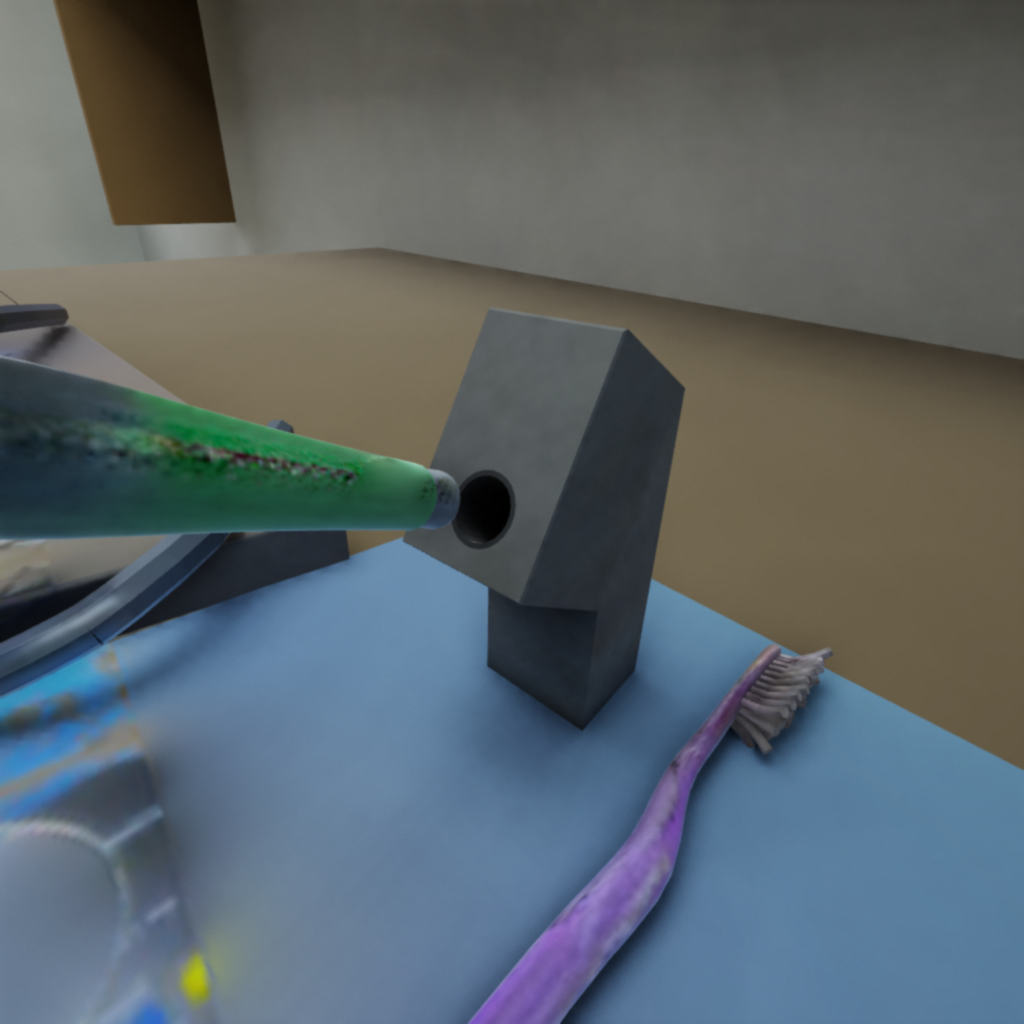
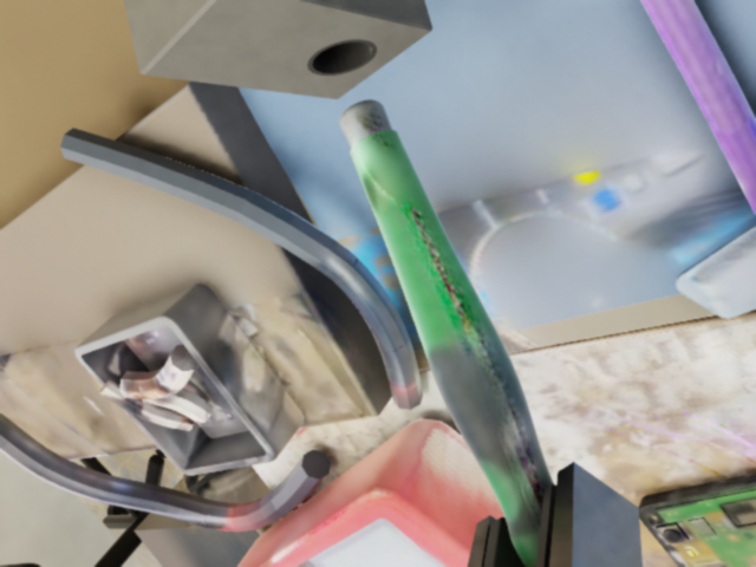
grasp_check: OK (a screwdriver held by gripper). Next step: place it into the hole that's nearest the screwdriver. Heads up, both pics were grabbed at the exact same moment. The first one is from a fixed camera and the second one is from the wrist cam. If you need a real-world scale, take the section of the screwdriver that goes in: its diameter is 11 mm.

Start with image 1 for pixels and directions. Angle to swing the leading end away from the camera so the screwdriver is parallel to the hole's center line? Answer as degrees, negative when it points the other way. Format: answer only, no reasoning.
-6

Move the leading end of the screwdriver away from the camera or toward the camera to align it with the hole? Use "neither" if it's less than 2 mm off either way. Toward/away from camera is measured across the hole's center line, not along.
neither

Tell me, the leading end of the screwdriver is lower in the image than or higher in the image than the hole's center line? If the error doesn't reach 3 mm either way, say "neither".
neither

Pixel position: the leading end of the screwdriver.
x=441, y=500

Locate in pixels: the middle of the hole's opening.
x=482, y=509

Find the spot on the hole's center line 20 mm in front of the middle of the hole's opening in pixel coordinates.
x=404, y=486

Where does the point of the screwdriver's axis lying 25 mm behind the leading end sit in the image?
x=325, y=487

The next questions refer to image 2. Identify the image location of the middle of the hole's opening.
x=342, y=58

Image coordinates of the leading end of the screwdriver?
x=358, y=109

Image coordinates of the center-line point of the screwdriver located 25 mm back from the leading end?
x=407, y=218

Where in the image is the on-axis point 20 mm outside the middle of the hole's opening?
x=366, y=148

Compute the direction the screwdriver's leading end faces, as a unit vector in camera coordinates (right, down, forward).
[-0.39, -0.90, 0.18]

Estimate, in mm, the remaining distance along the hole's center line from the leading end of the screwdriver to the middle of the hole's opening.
11 mm

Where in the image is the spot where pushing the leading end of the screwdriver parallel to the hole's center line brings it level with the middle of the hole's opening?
x=344, y=57

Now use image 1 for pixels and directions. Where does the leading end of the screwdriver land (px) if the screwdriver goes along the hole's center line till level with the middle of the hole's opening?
x=482, y=511

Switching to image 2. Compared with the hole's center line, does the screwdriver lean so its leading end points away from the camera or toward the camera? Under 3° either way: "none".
none
